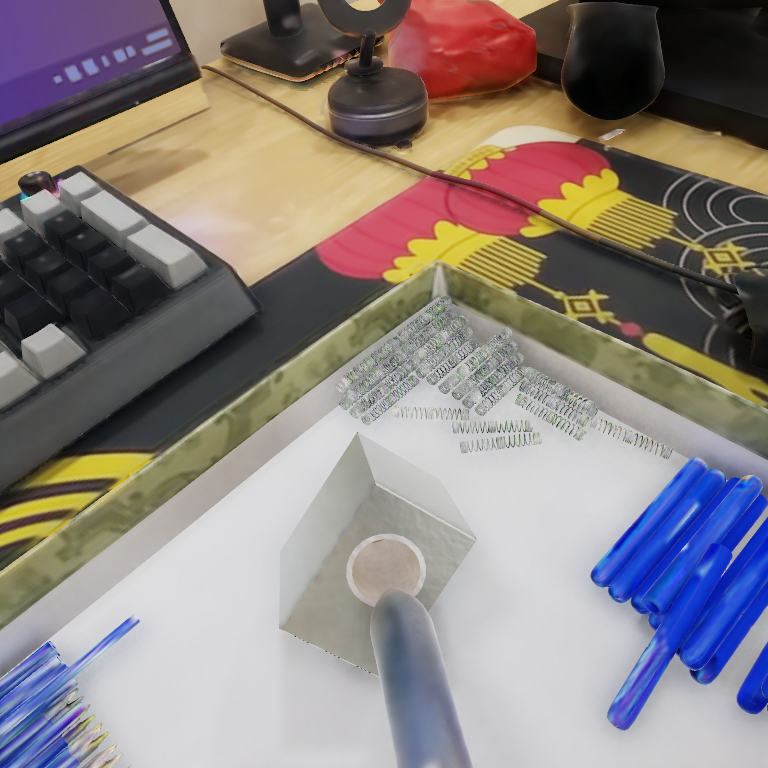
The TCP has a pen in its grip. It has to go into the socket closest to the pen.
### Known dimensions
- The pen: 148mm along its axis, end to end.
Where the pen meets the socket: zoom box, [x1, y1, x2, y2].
[210, 478, 500, 768]
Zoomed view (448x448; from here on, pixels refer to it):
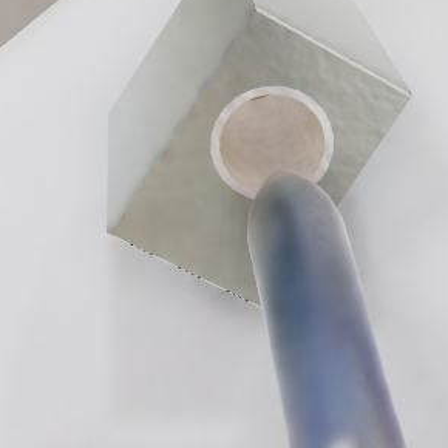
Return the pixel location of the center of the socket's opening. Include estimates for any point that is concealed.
(272, 144)
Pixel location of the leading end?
(284, 188)
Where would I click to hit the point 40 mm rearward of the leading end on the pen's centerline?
(332, 378)
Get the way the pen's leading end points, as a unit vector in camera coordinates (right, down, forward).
[-0.12, -0.21, 0.97]
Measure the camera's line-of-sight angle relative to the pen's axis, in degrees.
31 deg
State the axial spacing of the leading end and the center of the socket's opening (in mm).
3.5 mm
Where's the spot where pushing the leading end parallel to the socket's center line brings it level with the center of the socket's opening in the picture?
(280, 176)
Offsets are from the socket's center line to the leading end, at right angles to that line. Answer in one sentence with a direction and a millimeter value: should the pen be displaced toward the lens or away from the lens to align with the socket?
It should be displaced 5.3 mm toward the lens.
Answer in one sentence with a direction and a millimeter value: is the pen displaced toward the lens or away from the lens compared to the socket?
It is displaced 5.3 mm away from the lens.
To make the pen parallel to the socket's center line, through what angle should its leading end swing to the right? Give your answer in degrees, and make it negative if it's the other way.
-1
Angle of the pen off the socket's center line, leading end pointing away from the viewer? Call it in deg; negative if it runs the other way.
1
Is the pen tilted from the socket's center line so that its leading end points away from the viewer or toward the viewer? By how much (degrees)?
Away, 1 deg
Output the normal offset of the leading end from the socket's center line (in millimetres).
5.3 mm
